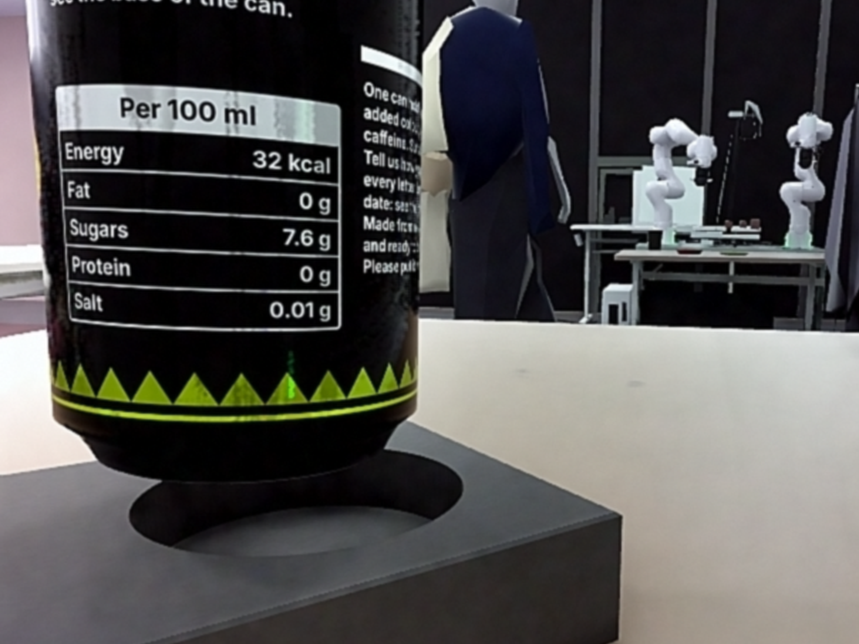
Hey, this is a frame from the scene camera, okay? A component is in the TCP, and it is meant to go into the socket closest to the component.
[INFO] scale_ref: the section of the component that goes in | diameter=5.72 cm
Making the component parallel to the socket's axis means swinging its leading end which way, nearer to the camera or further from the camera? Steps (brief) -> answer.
If it were straight, the component would be seen about 74° from end-on
It's seen about 76° from end-on
Its top leans 76 - 74 = 2° further from the camera, so its leading end points nearer to the camera
Final answer: further

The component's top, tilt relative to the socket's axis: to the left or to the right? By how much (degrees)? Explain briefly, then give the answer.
Leading end at [248, 447]
50 mm back along its center line: [241, 146]
If it were straight, that would be at [225, 144]
The difference has a component of 16.5 px to the right
At about 6.67 px/mm, that's 16.5 / 6.67 = 2.5 mm
Its top leans asin(2.5 / 50) = 3° that way, so its leading end points to the left
Final answer: right, 3 degrees

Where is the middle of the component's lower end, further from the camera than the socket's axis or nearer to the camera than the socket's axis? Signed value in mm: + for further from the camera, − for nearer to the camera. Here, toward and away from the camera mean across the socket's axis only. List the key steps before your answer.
Leading end at [248, 447], socket at [304, 491]
Gap along the axis ≈ 10.8 mm
Pushed straight in, it lands at [253, 506]
Its miss has a component of 9.9 px nearer to the camera
Scale that way ≈ 1.83 px/mm
Offset = 9.9 / 1.83 = 5.4 mm
Final answer: -5.4
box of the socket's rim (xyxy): [128, 447, 463, 555]
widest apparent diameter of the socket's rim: 336 px
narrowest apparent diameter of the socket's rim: 105 px
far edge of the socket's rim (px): [297, 448]
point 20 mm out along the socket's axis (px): [298, 385]
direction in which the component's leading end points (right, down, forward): [-0.04, 0.98, 0.18]
